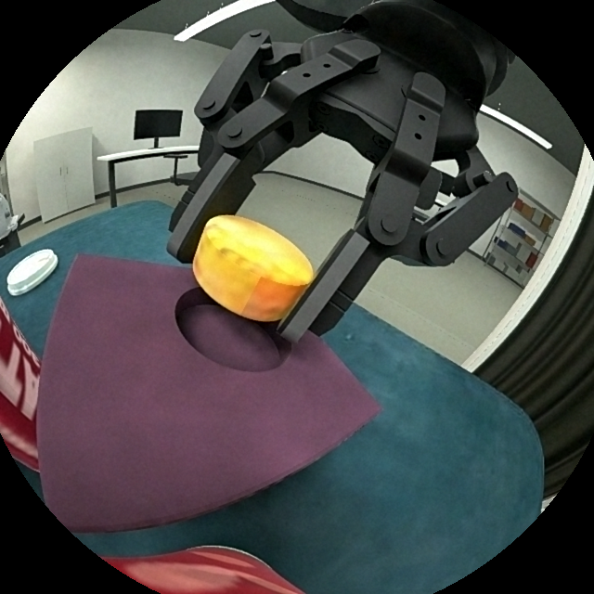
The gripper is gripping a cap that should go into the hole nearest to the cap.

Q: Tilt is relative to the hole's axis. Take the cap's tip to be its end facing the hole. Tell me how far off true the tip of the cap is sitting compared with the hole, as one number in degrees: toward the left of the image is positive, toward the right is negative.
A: 3°

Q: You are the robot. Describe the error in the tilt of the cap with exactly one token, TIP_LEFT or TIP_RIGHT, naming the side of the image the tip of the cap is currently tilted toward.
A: TIP_LEFT

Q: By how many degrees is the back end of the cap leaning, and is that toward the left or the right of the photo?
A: 3°, toward the right.

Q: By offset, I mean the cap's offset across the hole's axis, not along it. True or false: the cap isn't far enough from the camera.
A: False

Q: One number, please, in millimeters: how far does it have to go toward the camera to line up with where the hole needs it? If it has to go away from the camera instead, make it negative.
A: +6.6 mm

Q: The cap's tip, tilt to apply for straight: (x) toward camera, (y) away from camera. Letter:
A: x

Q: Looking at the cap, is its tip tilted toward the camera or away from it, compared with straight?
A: away

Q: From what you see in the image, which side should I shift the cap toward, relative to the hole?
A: The right
